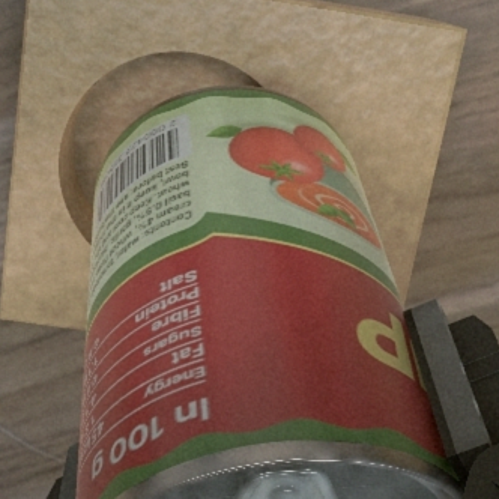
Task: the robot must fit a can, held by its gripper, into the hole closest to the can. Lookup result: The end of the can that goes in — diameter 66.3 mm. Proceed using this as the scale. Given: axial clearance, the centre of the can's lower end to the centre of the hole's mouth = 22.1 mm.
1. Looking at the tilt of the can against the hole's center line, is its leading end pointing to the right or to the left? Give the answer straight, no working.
Left
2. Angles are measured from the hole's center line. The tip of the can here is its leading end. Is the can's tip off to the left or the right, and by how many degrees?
The left, 4°
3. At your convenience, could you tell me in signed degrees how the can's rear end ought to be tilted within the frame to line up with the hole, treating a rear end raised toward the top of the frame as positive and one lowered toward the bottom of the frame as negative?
+23°
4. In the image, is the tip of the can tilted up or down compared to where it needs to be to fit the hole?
up
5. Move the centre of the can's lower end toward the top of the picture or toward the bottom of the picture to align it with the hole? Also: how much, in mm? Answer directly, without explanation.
Down, 0.9 mm
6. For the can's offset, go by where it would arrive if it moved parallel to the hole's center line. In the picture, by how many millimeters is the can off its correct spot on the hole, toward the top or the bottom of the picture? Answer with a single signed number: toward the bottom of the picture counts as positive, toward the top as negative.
-0.9 mm
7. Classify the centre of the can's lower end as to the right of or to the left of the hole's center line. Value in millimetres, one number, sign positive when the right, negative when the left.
13.3
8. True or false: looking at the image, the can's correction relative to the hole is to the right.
False
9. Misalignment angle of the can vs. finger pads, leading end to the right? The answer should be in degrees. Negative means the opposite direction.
0
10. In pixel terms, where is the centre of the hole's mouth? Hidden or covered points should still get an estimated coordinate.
(178, 172)
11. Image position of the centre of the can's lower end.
(226, 189)
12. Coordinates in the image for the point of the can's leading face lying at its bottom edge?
(222, 278)
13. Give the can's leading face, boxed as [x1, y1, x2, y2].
[100, 82, 347, 278]
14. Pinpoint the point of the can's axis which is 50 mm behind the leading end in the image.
(246, 337)
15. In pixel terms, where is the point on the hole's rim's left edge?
(58, 172)
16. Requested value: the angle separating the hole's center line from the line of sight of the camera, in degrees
14 deg
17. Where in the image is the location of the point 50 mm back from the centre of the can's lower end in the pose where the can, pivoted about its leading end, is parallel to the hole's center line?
(227, 255)
